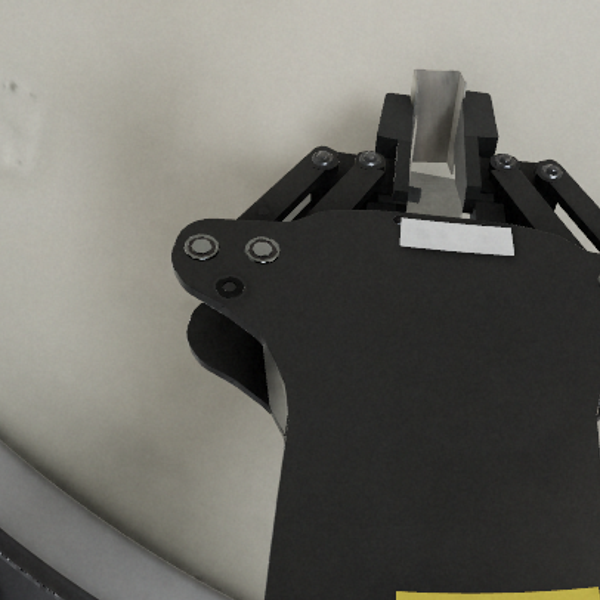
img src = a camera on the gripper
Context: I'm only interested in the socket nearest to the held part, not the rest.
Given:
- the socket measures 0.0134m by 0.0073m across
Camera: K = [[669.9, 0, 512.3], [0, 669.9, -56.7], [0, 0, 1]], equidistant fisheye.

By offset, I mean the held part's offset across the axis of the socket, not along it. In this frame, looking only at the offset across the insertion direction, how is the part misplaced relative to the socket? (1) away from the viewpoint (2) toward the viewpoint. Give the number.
2

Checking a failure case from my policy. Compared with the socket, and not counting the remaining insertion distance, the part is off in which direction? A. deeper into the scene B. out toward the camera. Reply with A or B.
B

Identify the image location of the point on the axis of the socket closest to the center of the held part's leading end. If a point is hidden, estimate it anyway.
(399, 162)

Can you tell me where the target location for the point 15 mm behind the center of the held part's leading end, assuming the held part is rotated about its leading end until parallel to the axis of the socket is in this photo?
(433, 119)

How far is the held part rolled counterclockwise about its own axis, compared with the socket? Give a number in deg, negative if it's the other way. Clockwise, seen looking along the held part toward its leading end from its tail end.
+19

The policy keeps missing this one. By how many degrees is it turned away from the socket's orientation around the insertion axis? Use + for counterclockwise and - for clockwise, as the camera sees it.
19°

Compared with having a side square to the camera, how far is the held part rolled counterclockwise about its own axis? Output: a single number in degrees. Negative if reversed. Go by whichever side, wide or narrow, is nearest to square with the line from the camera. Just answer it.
+14

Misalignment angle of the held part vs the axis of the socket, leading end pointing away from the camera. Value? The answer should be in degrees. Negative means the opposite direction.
+1

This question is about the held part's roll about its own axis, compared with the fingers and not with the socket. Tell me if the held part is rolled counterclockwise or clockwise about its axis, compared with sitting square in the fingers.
counterclockwise

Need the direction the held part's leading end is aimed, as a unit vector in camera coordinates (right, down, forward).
[-0.16, 0.96, 0.23]

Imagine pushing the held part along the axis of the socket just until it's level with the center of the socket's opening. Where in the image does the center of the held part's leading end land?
(423, 197)

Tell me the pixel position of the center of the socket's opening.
(396, 191)

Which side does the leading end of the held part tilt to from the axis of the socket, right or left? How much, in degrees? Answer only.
0°

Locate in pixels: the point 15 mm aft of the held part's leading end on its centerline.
(433, 119)

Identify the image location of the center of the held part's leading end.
(427, 168)

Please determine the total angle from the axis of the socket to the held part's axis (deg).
1
